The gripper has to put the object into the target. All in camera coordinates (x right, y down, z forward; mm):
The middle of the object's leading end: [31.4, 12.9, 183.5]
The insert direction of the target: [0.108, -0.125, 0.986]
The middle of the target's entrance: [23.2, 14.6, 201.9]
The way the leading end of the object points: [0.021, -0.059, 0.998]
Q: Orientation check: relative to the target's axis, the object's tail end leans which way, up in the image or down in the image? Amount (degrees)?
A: up, 4°

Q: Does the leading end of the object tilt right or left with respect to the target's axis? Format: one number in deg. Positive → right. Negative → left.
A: -5

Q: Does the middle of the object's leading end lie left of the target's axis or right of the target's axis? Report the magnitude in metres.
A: right, 0.010 m

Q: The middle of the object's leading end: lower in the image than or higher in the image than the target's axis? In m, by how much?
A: higher, 0.004 m
